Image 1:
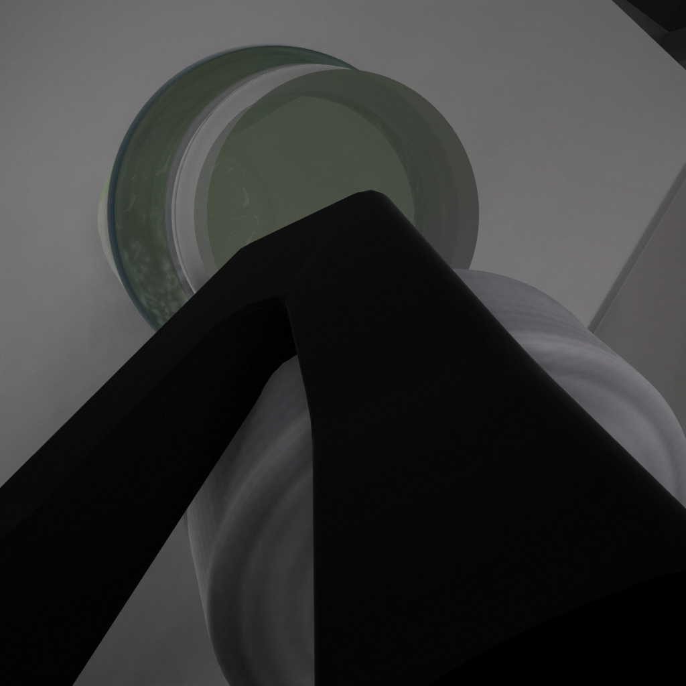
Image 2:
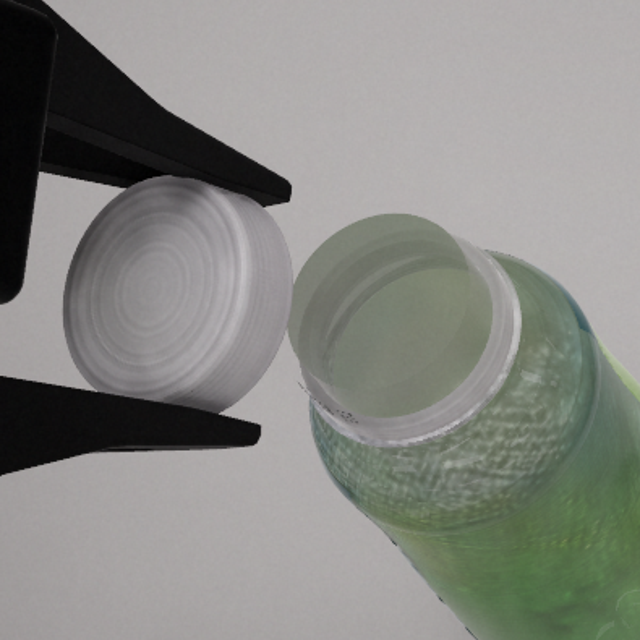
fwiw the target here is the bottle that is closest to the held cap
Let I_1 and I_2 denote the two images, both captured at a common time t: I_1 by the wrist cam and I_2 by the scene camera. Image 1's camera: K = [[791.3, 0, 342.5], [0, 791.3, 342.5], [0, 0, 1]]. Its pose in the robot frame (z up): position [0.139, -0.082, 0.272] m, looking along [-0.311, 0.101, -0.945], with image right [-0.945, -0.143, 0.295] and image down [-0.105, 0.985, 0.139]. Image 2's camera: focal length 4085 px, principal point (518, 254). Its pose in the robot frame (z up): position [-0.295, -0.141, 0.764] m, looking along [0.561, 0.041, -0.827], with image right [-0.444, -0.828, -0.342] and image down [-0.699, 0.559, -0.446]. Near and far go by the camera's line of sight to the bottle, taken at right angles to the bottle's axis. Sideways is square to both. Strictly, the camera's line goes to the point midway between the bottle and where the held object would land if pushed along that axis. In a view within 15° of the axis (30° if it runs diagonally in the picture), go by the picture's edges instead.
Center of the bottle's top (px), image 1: (350, 217)
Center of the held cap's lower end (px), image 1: (411, 479)
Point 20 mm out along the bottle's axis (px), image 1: (413, 215)
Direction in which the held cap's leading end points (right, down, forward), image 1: [-0.27, -0.44, 0.86]
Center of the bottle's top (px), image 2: (377, 300)
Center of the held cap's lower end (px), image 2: (198, 305)
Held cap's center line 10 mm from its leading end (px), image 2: (161, 292)
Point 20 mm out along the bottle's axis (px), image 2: (334, 249)
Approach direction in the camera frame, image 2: [0.34, 0.45, 0.83]
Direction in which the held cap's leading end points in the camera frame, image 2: [0.56, 0.23, 0.80]
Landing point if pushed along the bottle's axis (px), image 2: (265, 377)
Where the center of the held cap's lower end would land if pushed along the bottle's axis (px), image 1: (323, 409)
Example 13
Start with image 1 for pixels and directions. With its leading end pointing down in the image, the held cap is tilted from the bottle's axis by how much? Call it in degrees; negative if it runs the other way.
-16.8
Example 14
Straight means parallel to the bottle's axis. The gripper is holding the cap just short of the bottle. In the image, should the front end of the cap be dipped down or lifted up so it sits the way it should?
down
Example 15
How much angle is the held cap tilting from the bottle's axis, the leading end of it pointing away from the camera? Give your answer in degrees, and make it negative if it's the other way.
-6.0
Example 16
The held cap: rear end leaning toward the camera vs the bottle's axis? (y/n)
No
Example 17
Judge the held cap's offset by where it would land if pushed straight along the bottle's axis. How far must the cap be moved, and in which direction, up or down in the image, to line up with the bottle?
23.1 mm up
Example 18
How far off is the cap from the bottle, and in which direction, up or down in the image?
23.1 mm down
